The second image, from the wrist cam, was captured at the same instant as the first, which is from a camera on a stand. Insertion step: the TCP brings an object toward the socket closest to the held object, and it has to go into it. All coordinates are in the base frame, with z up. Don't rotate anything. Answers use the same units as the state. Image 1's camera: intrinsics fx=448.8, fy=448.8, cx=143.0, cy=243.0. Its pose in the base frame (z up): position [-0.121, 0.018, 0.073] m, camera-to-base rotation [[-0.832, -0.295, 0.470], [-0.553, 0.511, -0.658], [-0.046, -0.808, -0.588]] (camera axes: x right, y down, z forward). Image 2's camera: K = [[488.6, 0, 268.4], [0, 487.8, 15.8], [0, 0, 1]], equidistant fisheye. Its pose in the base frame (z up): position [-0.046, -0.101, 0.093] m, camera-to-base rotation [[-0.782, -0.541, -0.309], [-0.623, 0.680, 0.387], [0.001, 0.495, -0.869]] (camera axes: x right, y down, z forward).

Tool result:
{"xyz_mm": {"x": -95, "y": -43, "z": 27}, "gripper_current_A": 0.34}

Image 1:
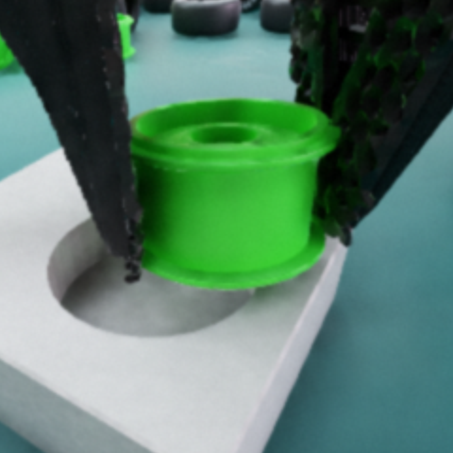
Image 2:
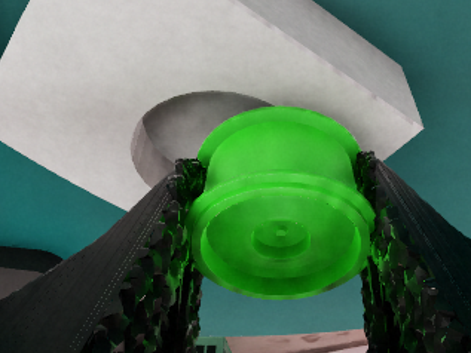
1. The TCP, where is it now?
{"x": -95, "y": -43, "z": 27}
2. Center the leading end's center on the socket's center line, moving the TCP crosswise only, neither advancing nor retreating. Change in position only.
{"x": 10, "y": 8, "z": 0}
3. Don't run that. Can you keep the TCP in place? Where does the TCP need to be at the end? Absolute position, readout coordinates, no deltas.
{"x": -95, "y": -43, "z": 27}
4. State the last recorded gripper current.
0.34 A
